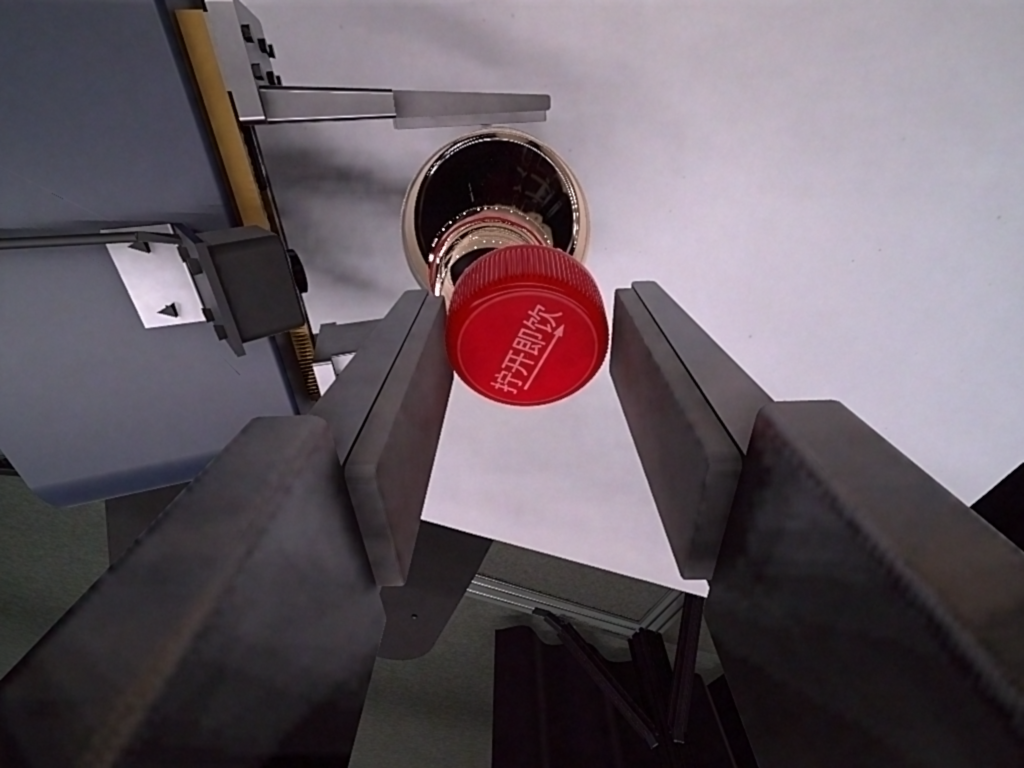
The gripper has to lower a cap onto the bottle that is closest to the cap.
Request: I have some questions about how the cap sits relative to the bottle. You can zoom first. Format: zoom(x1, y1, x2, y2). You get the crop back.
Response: zoom(320, 160, 650, 490)
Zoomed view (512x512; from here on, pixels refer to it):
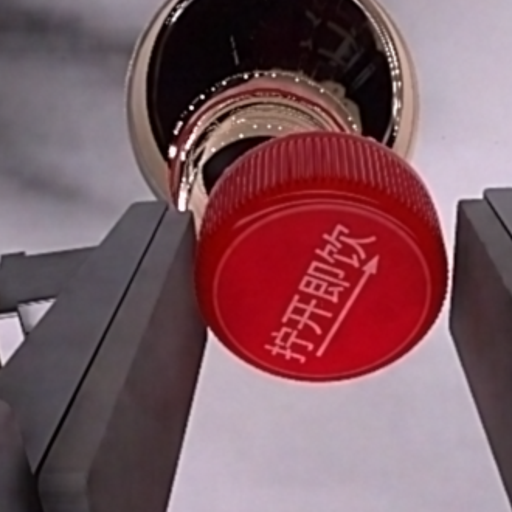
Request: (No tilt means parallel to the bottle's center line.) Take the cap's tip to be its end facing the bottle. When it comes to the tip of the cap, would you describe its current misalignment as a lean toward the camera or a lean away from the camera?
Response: Toward
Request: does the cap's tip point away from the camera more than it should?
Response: no
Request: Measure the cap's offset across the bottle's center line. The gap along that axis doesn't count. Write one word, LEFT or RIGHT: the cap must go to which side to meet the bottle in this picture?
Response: LEFT
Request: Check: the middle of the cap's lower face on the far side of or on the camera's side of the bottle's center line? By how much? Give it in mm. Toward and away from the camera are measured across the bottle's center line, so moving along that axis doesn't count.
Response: 1 mm to the camera's side
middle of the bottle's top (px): [264, 213]
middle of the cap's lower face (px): [319, 238]
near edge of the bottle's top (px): [263, 122]
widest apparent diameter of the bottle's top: 178 px
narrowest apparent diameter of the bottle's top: 168 px
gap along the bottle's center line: 12 mm
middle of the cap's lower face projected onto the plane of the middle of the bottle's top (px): [316, 208]
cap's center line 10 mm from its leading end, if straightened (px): [321, 270]
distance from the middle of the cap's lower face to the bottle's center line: 7 mm
